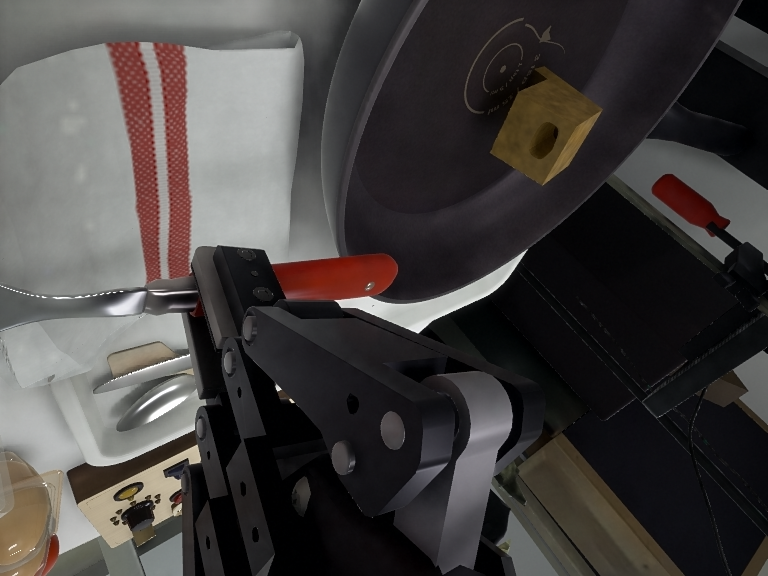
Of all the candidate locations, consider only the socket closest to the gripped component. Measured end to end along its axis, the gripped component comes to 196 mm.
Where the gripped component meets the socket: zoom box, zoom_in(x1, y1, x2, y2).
zoom_in(270, 80, 680, 490)
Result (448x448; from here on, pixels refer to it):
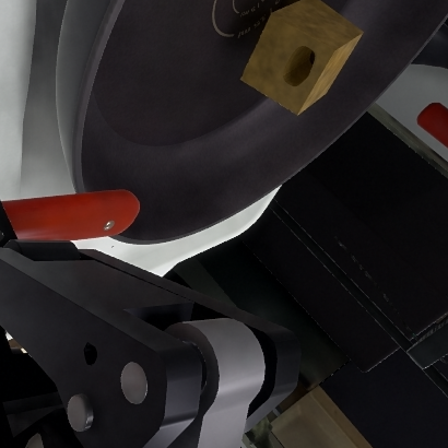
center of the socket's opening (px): (299, 66)
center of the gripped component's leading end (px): (133, 211)
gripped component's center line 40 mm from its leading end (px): (52, 220)
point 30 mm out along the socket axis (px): (275, 81)
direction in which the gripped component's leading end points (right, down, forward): [0.69, -0.10, 0.72]
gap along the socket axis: 151.6 mm
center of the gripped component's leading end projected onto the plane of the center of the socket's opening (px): (292, 97)
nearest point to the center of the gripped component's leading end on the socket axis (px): (134, 171)
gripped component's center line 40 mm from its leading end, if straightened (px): (62, 262)

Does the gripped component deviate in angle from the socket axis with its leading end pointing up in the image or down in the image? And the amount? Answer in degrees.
down, 19 degrees

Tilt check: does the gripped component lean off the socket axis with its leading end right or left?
right

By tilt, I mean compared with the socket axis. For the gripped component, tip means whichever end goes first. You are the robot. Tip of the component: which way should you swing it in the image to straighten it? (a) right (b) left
b

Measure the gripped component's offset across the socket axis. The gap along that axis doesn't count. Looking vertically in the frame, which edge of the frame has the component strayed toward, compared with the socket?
The bottom edge

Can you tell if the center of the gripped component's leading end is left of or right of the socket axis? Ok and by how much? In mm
left, 0.2 mm

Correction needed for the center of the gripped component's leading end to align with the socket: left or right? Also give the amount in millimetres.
right, 0.2 mm
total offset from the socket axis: 17.7 mm
